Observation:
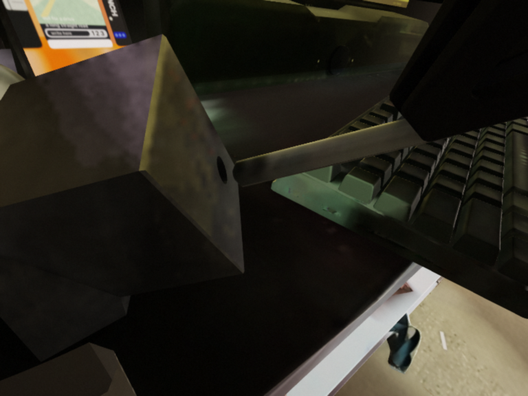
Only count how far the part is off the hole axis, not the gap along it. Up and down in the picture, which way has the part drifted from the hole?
Down
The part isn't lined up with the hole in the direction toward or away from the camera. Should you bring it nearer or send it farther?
Nearer
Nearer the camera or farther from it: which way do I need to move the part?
Nearer the camera.
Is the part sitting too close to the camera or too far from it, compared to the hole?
Too far
